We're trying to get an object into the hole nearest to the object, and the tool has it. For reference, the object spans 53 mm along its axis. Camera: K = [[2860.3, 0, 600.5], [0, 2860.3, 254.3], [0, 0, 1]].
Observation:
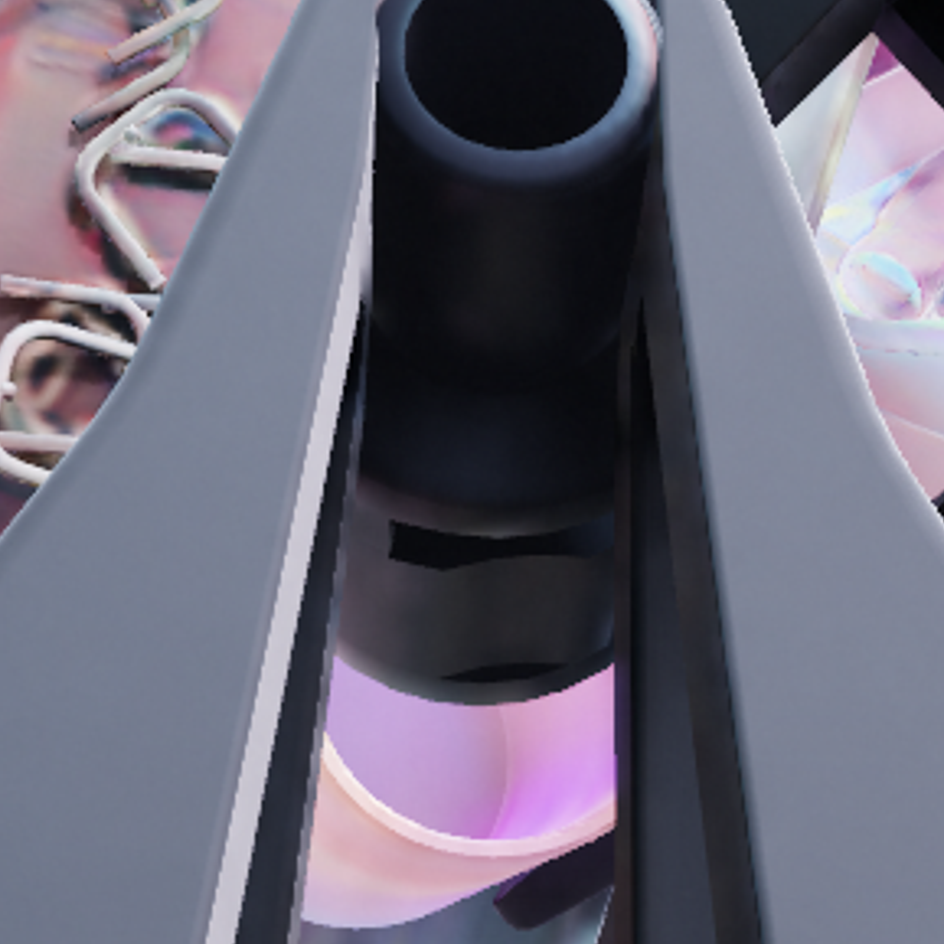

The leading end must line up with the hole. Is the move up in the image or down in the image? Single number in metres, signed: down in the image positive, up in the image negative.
0.003
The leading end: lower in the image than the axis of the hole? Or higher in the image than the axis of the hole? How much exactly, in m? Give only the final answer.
0.003 m higher
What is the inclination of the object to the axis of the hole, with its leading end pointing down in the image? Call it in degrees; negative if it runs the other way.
10
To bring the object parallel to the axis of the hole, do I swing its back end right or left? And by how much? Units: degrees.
10° right
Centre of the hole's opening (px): [494, 649]
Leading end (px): [478, 502]
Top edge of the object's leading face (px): [479, 307]
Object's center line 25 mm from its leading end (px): [493, 322]
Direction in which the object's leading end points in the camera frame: [-0.07, 0.47, 0.88]
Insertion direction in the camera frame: [-0.25, 0.30, 0.92]
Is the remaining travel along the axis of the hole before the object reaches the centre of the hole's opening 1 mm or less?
No
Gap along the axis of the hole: 0.033 m
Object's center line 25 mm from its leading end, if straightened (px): [574, 402]
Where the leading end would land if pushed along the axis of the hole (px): [384, 599]
